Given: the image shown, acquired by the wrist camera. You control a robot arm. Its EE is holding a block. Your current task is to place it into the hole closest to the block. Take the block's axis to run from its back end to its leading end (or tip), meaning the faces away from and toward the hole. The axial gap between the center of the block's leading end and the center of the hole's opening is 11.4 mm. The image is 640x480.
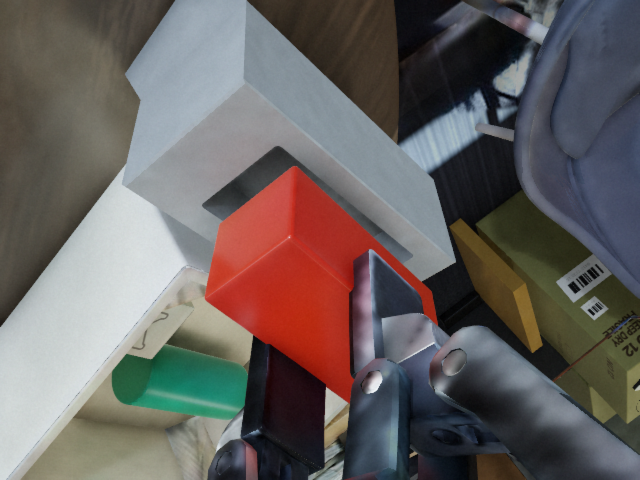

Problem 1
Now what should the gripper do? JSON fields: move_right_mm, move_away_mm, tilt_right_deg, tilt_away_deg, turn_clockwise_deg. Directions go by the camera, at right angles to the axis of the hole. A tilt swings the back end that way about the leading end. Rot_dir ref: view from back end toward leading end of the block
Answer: {"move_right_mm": -4.2, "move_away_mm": 0.5, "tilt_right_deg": 3, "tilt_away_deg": 8, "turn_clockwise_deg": 0}
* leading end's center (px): [329, 258]
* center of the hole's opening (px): [313, 232]
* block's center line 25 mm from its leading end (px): [331, 321]
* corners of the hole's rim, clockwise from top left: [199, 205], [278, 144], [415, 256], [340, 300]
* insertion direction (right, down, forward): [-0.06, -0.72, 0.69]
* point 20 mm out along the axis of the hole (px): [317, 283]
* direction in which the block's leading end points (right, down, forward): [-0.01, -0.62, 0.78]
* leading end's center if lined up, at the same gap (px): [315, 260]
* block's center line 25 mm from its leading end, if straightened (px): [336, 330]
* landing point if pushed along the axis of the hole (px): [327, 229]
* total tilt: 8°
